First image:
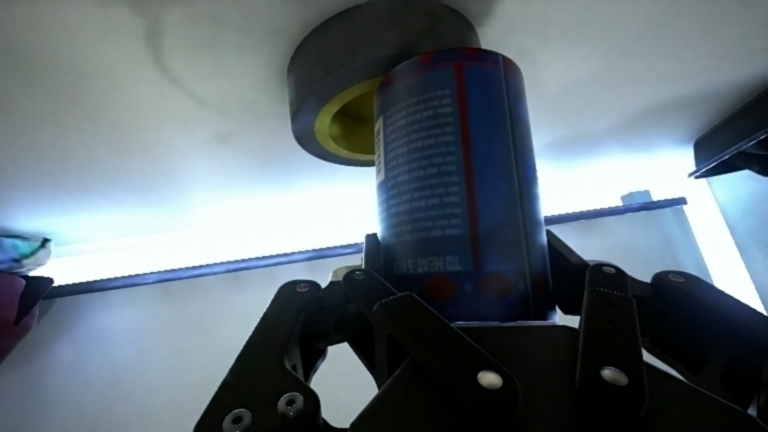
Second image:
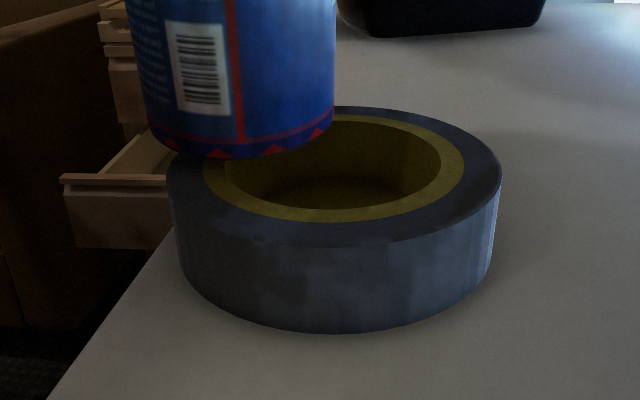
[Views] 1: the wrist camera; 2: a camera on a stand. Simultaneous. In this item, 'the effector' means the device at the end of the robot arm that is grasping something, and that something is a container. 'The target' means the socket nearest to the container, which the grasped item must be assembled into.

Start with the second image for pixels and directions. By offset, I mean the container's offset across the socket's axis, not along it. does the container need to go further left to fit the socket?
no
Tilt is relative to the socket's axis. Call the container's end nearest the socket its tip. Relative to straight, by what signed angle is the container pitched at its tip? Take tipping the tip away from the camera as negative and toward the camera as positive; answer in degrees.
-8°
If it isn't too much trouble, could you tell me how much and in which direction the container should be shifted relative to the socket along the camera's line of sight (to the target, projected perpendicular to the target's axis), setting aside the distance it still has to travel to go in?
27.5 mm toward the camera
